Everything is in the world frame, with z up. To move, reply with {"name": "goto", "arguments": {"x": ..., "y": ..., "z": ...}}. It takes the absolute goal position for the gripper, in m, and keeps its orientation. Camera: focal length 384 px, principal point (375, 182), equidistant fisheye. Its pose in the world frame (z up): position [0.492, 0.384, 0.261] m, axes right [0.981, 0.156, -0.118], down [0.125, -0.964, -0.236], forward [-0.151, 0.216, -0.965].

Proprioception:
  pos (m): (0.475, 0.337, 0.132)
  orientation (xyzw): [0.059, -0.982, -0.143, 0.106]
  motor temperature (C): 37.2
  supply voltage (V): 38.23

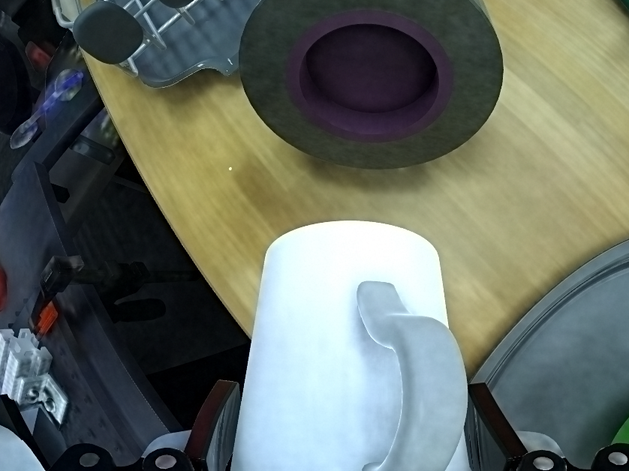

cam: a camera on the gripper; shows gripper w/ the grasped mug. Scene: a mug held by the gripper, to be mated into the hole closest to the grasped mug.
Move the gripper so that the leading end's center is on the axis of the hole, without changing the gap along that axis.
{"name": "goto", "arguments": {"x": 0.476, "y": 0.344, "z": 0.148}}

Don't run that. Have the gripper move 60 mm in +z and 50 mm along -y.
{"name": "goto", "arguments": {"x": 0.475, "y": 0.287, "z": 0.192}}
